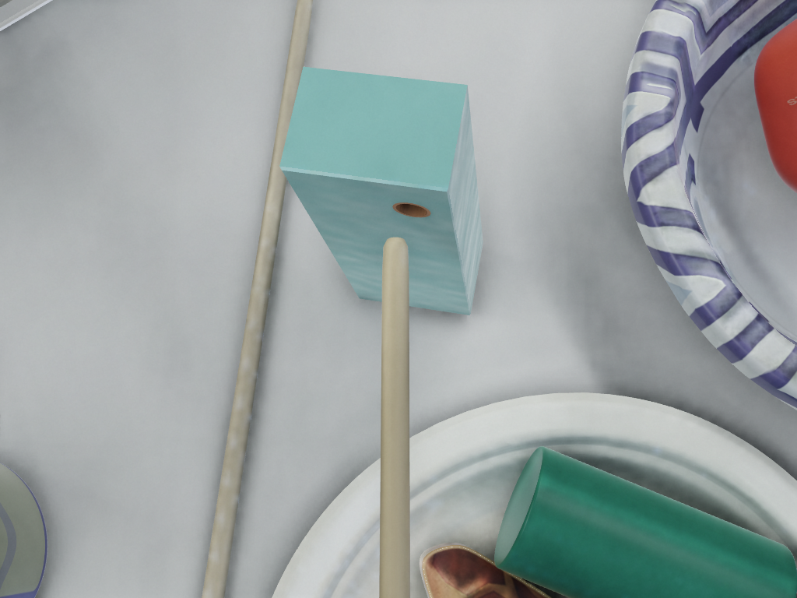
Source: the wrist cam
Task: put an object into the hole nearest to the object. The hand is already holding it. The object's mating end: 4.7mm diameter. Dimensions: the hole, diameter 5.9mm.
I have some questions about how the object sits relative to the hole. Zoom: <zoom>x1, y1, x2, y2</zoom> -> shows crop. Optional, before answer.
<zoom>310, 110, 530, 330</zoom>
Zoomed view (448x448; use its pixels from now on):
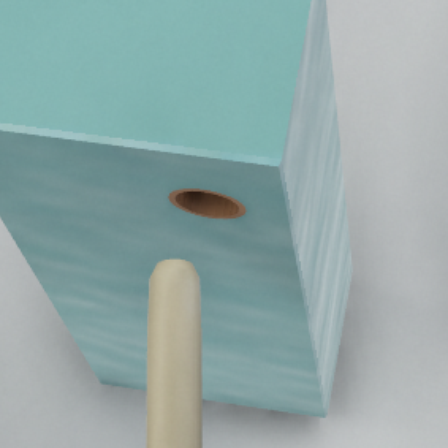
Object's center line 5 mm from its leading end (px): (174, 319)
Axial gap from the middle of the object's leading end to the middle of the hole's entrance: 7.3 mm
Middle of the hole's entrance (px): (207, 204)
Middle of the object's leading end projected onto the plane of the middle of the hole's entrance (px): (189, 190)
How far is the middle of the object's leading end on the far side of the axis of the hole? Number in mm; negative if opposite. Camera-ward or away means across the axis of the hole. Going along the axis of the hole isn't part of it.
-2.7
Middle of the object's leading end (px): (174, 266)
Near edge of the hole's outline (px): (209, 193)
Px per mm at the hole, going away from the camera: 3.7
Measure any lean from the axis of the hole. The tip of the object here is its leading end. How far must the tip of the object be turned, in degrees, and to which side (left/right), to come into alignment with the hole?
10 degrees, right
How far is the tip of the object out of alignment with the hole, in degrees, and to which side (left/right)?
10 degrees, left
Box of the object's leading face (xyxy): [149, 256, 199, 275]
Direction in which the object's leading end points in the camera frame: [0.00, -0.95, 0.32]
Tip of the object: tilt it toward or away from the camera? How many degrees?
Toward, 5°
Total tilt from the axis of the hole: 11°
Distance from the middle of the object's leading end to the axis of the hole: 3.3 mm
